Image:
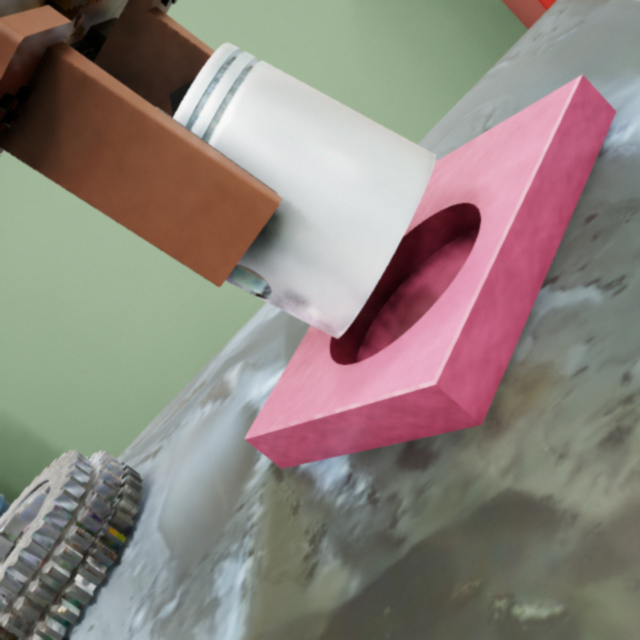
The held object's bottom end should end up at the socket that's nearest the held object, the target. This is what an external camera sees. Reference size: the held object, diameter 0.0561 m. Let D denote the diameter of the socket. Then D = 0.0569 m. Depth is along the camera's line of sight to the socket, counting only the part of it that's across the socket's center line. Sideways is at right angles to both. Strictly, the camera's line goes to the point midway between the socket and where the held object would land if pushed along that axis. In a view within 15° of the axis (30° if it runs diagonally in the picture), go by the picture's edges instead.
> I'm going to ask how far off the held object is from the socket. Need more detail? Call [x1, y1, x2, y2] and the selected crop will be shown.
[170, 30, 560, 420]
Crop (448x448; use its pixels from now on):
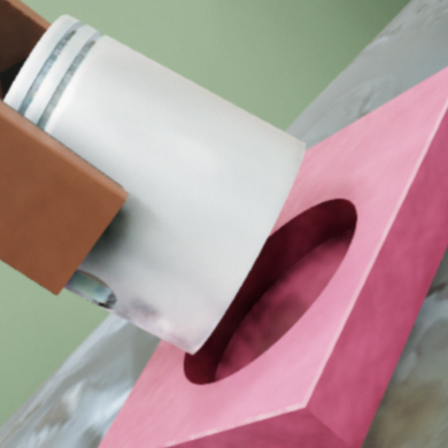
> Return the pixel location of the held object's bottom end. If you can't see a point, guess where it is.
[246, 249]
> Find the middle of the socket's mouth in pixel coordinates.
[266, 289]
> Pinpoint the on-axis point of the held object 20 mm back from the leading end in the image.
[171, 209]
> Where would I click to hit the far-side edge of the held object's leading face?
[239, 237]
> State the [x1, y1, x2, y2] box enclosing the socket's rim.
[183, 198, 356, 384]
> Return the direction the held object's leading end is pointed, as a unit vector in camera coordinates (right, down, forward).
[0.88, 0.46, 0.08]
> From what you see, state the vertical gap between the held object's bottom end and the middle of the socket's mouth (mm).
9.8 mm
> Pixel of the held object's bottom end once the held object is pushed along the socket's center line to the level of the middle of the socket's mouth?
[274, 275]
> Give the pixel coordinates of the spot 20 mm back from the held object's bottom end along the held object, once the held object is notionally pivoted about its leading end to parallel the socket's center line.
[185, 193]
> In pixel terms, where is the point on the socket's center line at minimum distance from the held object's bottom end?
[237, 263]
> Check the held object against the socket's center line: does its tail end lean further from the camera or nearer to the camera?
Further
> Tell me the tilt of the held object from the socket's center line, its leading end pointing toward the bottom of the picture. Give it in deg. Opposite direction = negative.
-14
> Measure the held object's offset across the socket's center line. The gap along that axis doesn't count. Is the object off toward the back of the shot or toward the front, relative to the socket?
Toward the back
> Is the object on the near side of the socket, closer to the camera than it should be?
No
